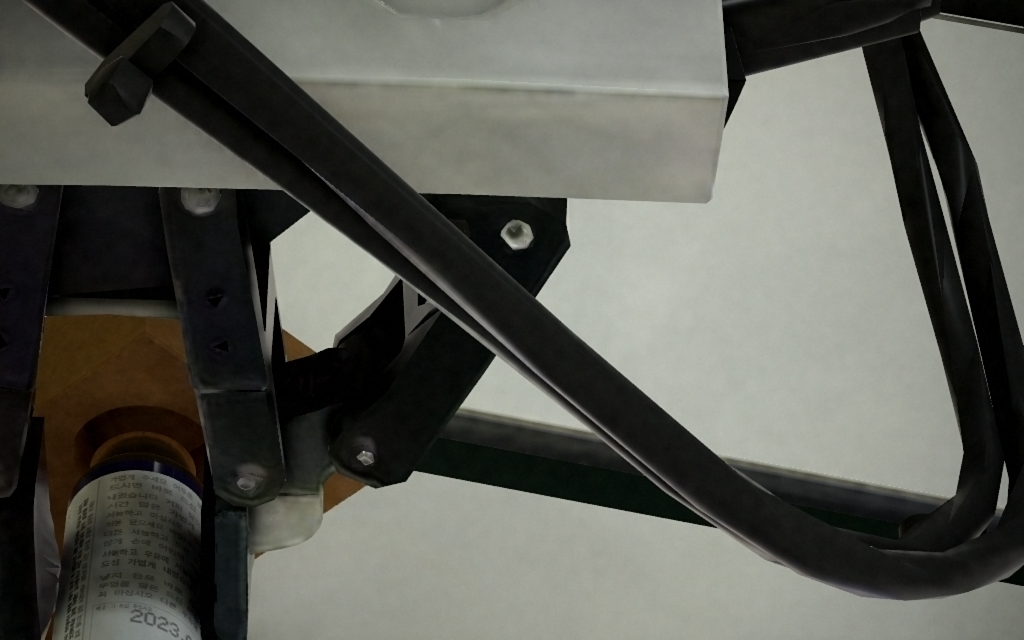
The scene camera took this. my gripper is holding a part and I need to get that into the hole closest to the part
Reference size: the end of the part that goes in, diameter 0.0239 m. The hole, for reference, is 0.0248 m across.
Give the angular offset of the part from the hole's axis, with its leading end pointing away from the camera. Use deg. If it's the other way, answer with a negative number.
8

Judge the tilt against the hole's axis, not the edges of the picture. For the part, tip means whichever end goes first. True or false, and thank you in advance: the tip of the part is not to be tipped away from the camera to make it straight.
True

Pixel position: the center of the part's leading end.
(143, 472)

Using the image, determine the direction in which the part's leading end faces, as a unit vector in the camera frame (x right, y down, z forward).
[-0.03, -0.60, 0.80]

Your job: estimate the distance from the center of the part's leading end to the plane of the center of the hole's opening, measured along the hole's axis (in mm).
5

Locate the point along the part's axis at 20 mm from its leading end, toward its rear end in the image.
(136, 549)

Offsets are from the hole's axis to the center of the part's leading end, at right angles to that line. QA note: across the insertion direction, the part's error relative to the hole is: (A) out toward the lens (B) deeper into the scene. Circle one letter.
A

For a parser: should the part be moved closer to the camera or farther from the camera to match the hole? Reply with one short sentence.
It should be moved farther from the camera.

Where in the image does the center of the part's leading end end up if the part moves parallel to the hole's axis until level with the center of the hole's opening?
(144, 452)

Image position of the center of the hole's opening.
(144, 454)
